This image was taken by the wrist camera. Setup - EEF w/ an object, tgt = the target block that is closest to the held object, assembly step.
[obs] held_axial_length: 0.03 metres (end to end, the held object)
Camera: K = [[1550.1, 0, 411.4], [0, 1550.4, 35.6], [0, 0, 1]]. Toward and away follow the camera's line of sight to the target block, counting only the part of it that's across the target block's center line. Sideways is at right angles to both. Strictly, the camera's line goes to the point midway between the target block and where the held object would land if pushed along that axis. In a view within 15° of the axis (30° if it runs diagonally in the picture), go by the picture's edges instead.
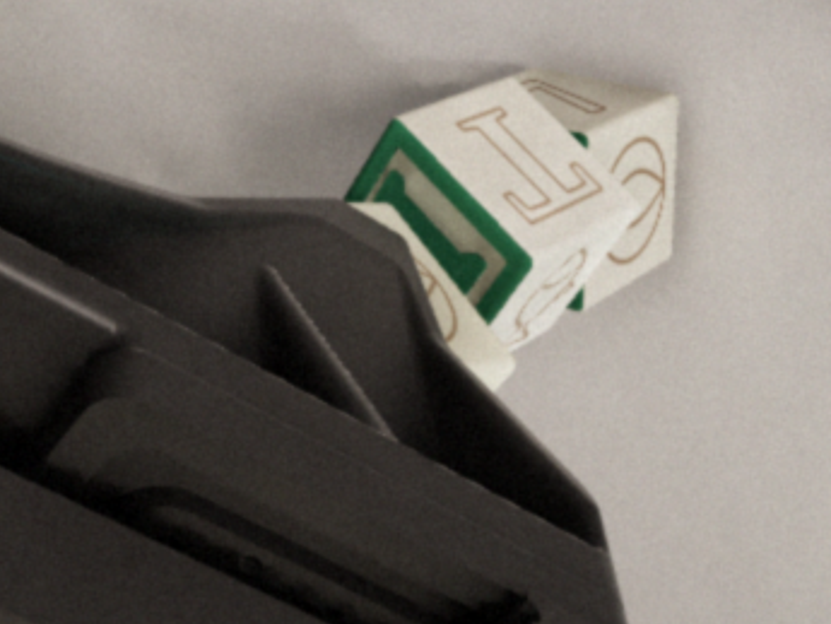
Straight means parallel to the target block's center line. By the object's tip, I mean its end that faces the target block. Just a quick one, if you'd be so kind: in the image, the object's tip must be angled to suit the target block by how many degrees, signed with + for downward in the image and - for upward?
-13°

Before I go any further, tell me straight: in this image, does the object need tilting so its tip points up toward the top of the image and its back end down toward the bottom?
Yes

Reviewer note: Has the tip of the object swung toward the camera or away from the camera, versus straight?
The tip has swung 12° away from the camera.

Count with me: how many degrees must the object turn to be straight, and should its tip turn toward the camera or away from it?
12 degrees, toward the camera.
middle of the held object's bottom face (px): [389, 354]
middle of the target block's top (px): [414, 258]
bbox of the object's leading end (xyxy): [269, 198, 523, 513]

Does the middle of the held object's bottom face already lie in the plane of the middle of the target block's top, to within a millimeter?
no
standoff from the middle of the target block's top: 13 mm
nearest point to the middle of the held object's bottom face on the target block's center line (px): [356, 285]
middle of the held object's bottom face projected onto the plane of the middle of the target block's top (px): [445, 323]
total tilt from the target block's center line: 17 degrees
